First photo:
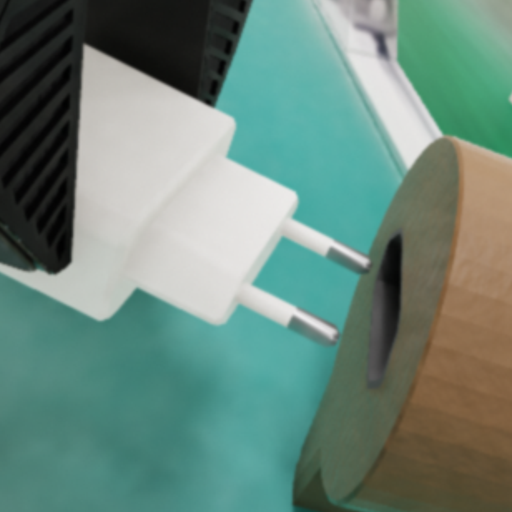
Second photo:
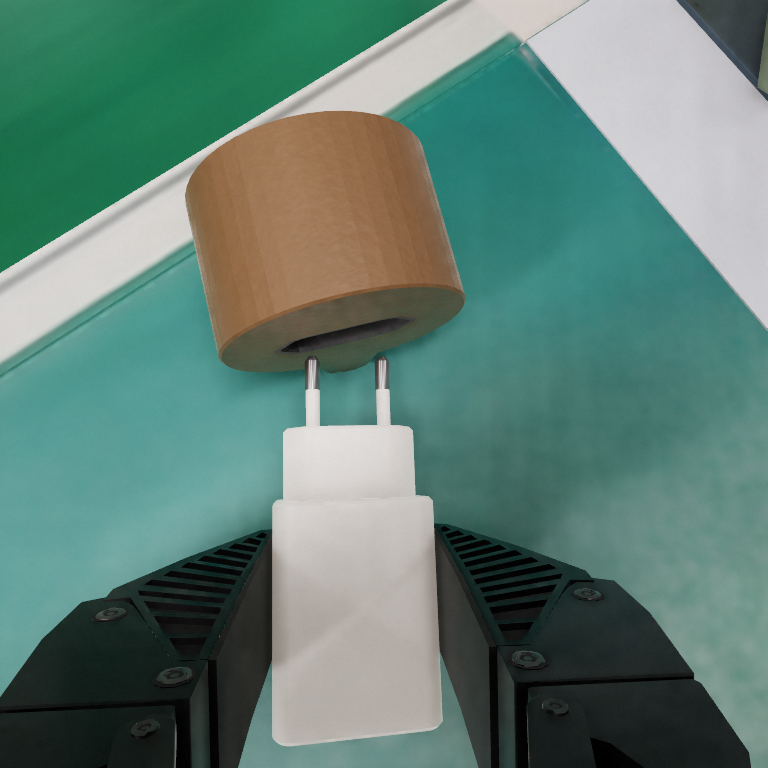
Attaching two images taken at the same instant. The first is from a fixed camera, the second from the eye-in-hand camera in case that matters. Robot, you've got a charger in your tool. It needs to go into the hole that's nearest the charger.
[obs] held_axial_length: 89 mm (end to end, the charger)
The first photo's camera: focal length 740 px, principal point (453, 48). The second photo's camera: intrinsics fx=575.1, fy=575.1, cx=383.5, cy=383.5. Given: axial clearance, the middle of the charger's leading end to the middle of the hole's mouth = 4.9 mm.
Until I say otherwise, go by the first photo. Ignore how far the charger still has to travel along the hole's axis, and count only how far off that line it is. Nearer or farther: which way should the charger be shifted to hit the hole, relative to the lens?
Nearer
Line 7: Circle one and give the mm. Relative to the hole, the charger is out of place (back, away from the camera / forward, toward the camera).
Back, away from the camera, 2.5 mm
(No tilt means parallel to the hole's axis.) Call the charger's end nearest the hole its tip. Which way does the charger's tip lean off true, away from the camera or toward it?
Toward
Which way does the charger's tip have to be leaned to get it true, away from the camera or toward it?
Away
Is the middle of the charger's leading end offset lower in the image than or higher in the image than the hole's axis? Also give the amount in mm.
lower, 1.8 mm
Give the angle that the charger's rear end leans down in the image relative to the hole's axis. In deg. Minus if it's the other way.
-8
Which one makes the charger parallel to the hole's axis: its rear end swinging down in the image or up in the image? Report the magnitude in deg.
down, 8 deg
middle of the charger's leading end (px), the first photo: (355, 302)
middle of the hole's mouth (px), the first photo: (385, 301)
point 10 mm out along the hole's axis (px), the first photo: (335, 285)
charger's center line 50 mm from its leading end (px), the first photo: (114, 182)
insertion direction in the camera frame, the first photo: [0.91, 0.37, 0.20]
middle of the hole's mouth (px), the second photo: (345, 335)
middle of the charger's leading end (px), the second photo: (347, 356)
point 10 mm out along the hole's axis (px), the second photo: (354, 372)
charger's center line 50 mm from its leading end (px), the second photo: (351, 550)
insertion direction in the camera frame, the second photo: [-0.25, -0.96, 0.15]
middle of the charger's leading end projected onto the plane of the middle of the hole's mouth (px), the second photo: (343, 339)
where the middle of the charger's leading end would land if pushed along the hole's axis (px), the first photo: (379, 310)
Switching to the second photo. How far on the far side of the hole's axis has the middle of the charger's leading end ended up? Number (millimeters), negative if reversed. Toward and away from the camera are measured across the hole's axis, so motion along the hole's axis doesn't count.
+2.9
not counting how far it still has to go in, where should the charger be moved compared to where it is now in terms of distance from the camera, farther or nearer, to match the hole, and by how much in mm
nearer, 2.9 mm
